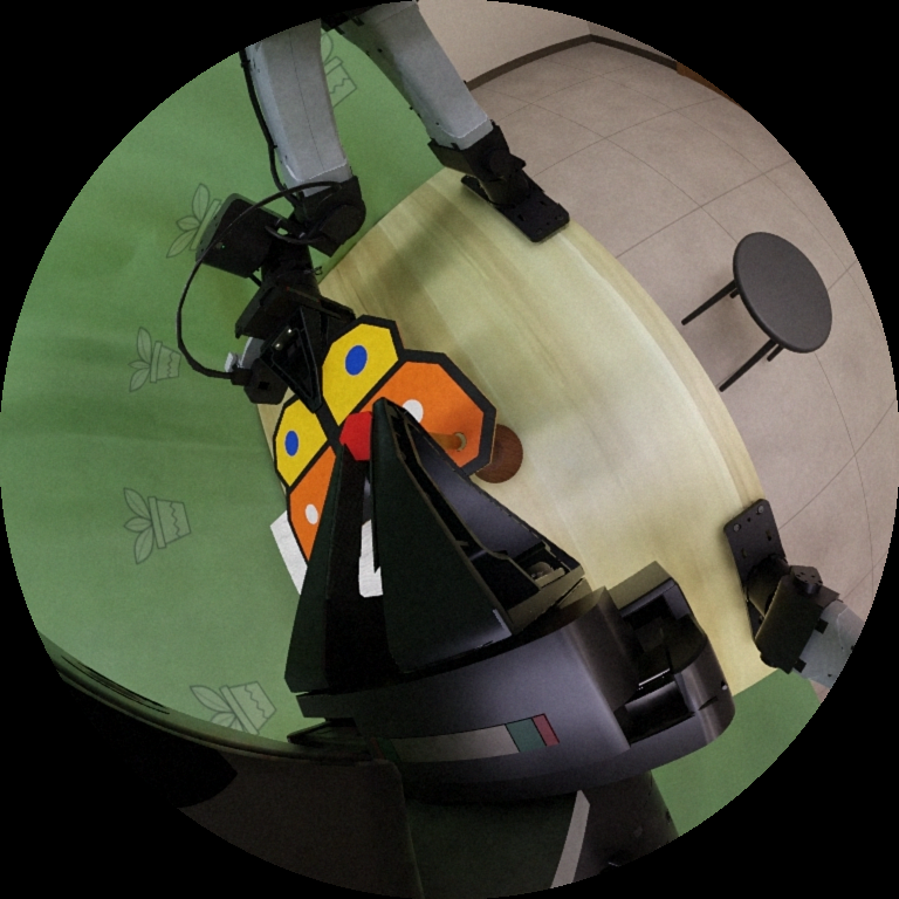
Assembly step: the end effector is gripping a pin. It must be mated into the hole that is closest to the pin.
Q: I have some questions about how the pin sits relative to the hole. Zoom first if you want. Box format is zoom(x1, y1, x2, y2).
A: zoom(380, 380, 500, 500)
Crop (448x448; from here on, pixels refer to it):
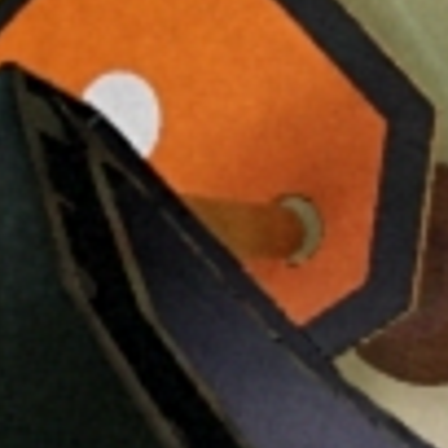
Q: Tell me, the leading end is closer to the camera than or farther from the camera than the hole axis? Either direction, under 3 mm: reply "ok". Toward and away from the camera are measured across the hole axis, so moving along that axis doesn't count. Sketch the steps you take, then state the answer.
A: Leading end at (283,233), hole at (290,229)
Gap along the axis ≈ 0.7 mm
Pushed straight in, it lands at (286,233)
Its miss has a component of 4.3 px farther from the camera
Scale that way ≈ 6.19 px/mm
Offset = 4.3 / 6.19 = 0.7 mm
So: ok
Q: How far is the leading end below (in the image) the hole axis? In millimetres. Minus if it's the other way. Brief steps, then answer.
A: Leading end at (283,233), hole at (290,229)
Gap along the axis ≈ 0.7 mm
Pushed straight in, it lands at (286,233)
Its miss has a component of 3.5 px down in the image
Scale that way ≈ 6.85 px/mm
Offset = 3.5 / 6.85 = 0.5 mm
So: 0.5
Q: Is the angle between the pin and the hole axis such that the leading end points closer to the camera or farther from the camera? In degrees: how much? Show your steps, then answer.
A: Leading end at (283,233)
20 mm back along its center line: (226,229)
If it were straight, that would be at (217,233)
The difference has a component of 8.9 px closer to the camera
At about 6.76 px/mm, that's 8.9 / 6.76 = 1.3 mm
Its tail end leans asin(1.3 / 20) = 4° that way, so its leading end points farther from the camera
So: farther, 4°
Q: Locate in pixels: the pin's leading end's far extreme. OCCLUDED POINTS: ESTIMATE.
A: (258,233)
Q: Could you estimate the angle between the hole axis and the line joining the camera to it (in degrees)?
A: 25°
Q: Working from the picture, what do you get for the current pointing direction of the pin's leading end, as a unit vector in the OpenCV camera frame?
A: [0.39, 0.00, 0.92]
